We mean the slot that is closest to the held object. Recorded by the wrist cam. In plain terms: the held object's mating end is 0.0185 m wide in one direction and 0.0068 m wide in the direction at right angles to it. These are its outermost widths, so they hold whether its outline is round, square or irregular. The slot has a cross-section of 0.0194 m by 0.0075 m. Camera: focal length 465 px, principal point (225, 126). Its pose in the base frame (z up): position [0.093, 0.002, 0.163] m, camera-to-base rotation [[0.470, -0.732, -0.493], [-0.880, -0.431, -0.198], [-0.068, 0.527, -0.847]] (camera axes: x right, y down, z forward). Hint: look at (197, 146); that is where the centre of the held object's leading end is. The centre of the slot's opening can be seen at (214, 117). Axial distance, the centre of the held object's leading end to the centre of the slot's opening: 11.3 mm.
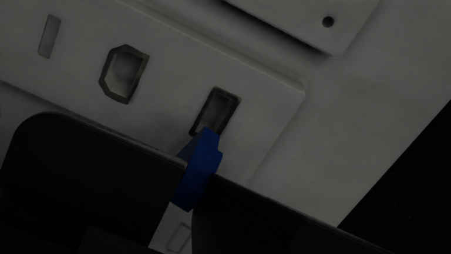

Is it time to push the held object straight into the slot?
Not yet. Tilt the held object's back end 4.1° towards the camera, pivoting on its leading end. Roll it 11.4° counterclockwise, as seen from its back end. Shift the held object 4.0 mm right and 6.6 mm towards the camera. Then guide it straight in.

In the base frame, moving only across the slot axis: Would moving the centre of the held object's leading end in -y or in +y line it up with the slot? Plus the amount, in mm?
-y, 1.8 mm

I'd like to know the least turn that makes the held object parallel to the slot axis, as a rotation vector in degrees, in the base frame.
[0, 4, 0]

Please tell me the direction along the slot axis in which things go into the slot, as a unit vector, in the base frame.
[0.00, 0.00, -1.00]

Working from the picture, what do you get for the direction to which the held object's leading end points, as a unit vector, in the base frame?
[0.08, 0.00, -1.00]

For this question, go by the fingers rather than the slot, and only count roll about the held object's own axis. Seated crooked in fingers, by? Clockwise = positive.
+12.7°

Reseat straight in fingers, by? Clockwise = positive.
-12.7°

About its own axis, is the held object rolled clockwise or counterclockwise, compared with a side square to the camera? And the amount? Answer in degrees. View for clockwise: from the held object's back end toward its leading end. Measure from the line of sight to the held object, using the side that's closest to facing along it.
Clockwise, 24.9°
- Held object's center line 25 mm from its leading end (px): (185, 195)
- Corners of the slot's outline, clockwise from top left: (216, 92), (234, 101), (211, 140), (194, 132)
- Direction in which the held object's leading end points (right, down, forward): [0.10, -0.58, 0.81]
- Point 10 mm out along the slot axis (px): (211, 131)
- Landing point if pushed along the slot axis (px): (200, 129)
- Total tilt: 4.3°
